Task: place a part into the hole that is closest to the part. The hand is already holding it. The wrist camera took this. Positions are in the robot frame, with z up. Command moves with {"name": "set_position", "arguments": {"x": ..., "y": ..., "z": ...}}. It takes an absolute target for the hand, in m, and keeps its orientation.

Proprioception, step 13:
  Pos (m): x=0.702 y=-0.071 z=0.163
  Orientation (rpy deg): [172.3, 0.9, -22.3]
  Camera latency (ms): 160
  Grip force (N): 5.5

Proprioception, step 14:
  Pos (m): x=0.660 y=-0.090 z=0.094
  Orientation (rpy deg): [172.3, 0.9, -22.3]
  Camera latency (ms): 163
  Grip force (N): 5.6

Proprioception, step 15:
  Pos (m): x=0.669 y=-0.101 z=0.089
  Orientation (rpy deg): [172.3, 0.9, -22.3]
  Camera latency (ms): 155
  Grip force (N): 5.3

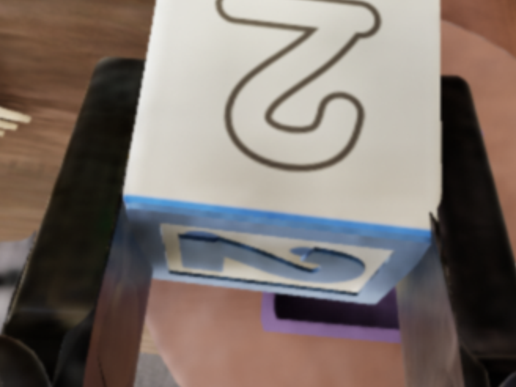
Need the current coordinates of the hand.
x=0.669 y=-0.101 z=0.089
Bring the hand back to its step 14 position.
{"name": "set_position", "arguments": {"x": 0.660, "y": -0.090, "z": 0.094}}
